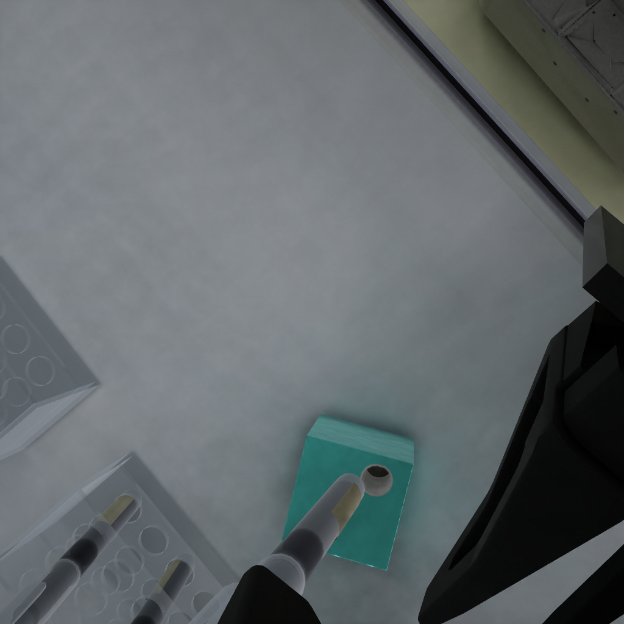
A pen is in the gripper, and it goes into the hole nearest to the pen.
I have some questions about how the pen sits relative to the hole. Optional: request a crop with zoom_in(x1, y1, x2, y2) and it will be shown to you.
zoom_in(270, 380, 450, 560)
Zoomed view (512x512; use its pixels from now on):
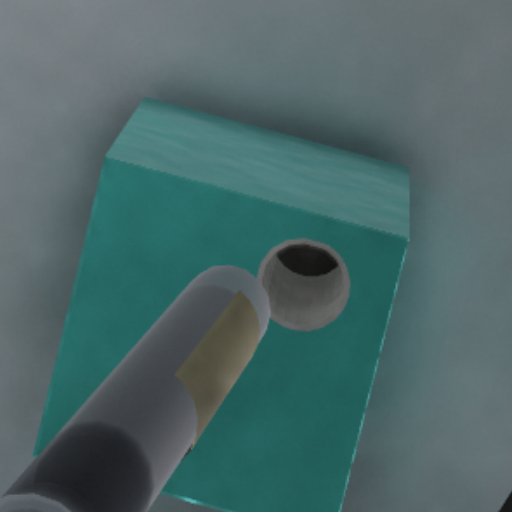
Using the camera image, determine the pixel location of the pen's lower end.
(231, 303)
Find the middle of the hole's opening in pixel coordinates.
(302, 283)
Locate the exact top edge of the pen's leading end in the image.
(232, 262)
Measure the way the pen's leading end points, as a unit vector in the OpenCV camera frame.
[0.23, -0.01, 0.97]
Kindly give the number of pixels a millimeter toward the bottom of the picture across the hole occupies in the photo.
7.7
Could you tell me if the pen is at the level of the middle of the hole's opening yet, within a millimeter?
no
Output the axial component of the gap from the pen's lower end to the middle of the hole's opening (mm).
40 mm
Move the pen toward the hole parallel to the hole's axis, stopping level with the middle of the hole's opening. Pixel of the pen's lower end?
(257, 216)
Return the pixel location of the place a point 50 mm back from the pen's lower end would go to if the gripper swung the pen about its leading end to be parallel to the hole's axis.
(184, 462)
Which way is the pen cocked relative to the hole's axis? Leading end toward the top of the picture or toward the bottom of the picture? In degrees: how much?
down, 2 degrees
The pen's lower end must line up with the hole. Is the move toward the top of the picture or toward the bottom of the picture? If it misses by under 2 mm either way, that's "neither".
down
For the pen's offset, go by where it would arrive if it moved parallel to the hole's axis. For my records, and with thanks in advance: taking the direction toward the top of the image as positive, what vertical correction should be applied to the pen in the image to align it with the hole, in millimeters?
-9 mm
